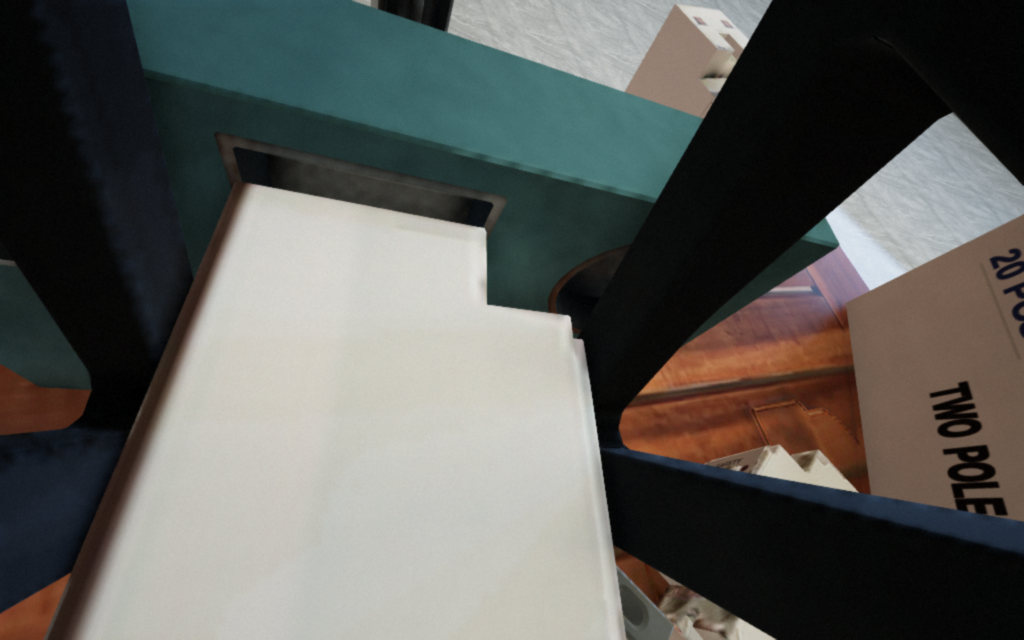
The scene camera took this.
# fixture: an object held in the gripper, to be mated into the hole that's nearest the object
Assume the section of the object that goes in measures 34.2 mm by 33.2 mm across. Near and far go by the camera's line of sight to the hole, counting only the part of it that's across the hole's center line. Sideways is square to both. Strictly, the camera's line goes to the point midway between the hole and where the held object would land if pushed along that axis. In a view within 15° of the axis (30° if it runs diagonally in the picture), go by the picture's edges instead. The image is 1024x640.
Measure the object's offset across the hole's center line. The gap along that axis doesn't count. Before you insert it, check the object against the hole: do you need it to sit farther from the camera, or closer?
Closer
